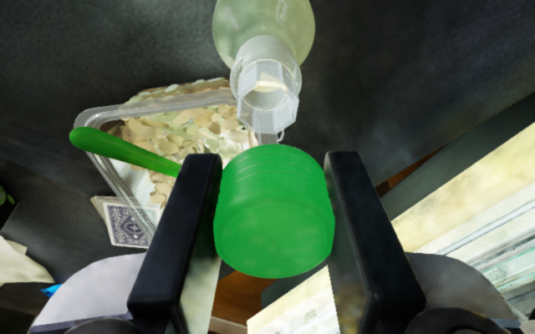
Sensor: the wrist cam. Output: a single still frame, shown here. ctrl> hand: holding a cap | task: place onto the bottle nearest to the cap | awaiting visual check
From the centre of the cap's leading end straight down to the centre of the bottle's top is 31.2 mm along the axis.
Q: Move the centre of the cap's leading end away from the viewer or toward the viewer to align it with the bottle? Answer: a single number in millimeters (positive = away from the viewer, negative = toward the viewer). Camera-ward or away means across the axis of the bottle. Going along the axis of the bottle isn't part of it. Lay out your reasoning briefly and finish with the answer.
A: Leading end at (272, 185), bottle at (267, 109)
Gap along the axis ≈ 31.2 mm
Pushed straight on, it lands at (268, 113)
Its miss has a component of 4.6 px away from the viewer
Scale that way ≈ 2.72 px/mm
Offset = 4.6 / 2.72 = 1.7 mm
So: -1.7
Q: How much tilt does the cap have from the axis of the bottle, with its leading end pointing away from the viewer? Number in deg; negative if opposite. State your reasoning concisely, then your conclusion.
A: Leading end at (272, 185)
10 mm back along its center line: (273, 214)
If it were straight, that would be at (273, 218)
The difference has a component of 4.3 px toward the viewer
At about 2.86 px/mm, that's 4.3 / 2.86 = 1.5 mm
Its rear end leans asin(1.5 / 10) = 9° that way, so its leading end points away from the viewer
So: 9
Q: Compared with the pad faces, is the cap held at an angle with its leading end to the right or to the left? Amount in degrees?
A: 1 deg left
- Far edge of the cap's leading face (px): (273, 223)
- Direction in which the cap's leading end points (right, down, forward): [-0.01, -0.57, 0.82]
